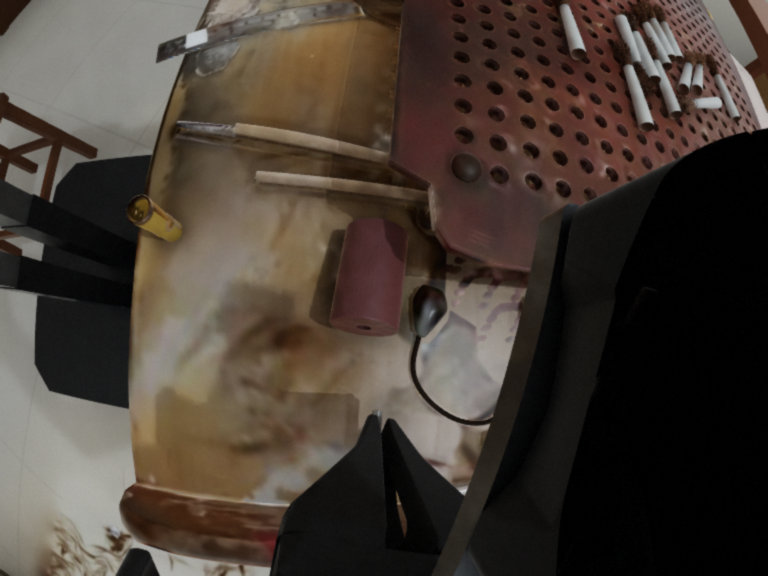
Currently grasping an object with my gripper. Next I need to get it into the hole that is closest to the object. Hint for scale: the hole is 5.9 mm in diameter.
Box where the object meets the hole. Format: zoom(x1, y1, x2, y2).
zoom(300, 280, 440, 420)
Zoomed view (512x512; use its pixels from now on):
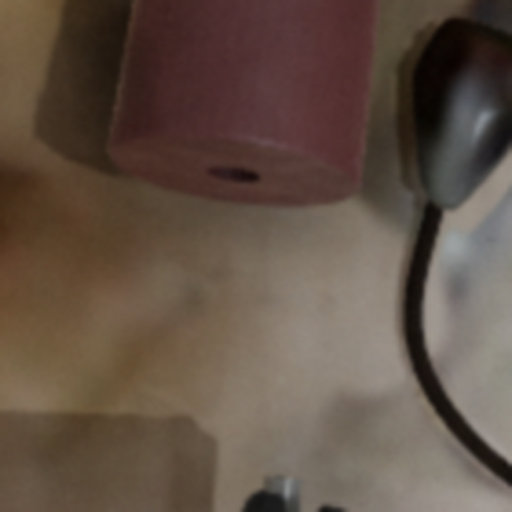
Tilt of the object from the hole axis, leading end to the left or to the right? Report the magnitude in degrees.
left, 2°
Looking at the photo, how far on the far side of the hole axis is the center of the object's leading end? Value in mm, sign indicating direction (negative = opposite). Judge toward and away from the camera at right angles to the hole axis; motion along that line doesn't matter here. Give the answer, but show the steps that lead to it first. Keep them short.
Leading end at [283, 477], hole at [233, 174]
Gap along the axis ≈ 31.9 mm
Pushed straight in, it lands at [317, 201]
Its miss has a component of 15.4 px further from the camera
Scale that way ≈ 2.15 px/mm
Offset = 15.4 / 2.15 = 7.2 mm
=> 7.2
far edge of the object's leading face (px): [282, 477]
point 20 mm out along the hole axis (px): [208, 354]
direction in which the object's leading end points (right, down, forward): [0.09, -0.95, 0.31]
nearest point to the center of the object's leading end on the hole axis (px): [193, 463]
